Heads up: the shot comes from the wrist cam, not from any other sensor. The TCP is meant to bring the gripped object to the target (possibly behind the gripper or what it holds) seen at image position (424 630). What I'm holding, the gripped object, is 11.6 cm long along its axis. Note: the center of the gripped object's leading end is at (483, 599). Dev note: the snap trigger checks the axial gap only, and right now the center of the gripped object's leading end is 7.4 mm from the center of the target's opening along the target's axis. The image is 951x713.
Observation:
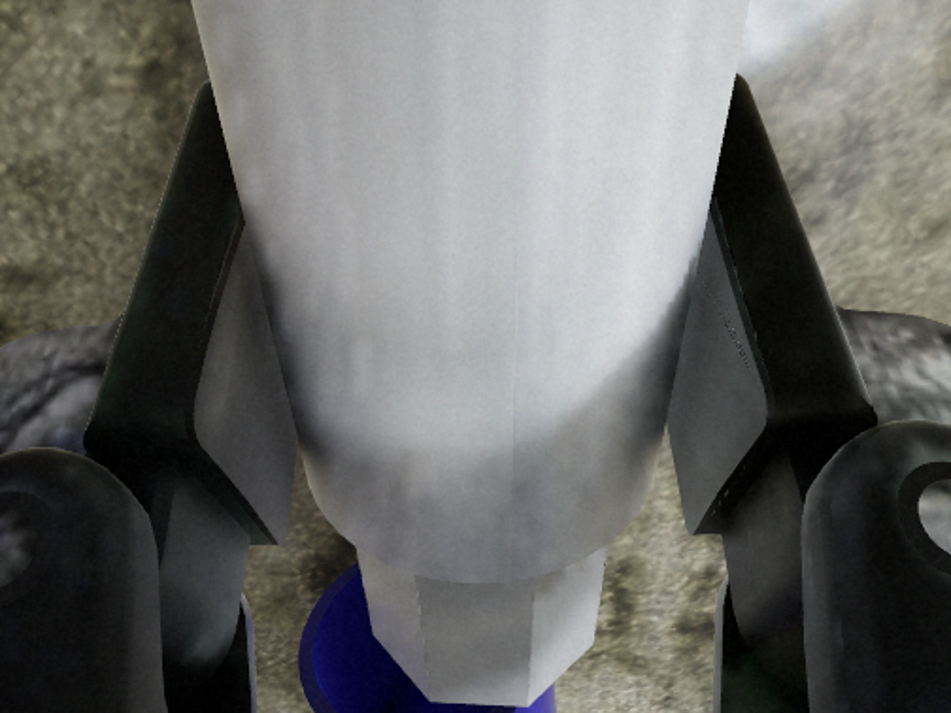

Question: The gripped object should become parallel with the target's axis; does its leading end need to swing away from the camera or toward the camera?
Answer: toward
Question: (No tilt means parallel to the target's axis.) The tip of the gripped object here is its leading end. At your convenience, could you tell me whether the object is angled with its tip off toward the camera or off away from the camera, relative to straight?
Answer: Away
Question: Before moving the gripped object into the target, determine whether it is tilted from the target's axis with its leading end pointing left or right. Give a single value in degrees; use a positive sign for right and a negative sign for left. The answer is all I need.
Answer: -3.7
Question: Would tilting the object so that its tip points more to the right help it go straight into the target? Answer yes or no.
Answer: yes
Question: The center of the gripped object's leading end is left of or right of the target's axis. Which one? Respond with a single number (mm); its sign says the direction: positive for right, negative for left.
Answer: 9.0
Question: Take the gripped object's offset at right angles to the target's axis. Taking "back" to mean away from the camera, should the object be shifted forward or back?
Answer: back
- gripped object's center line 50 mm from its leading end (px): (477, 289)
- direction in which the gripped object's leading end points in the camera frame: [0.03, 0.79, 0.62]
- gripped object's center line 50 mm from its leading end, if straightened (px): (433, 261)
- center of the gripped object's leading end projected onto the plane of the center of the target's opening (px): (489, 635)
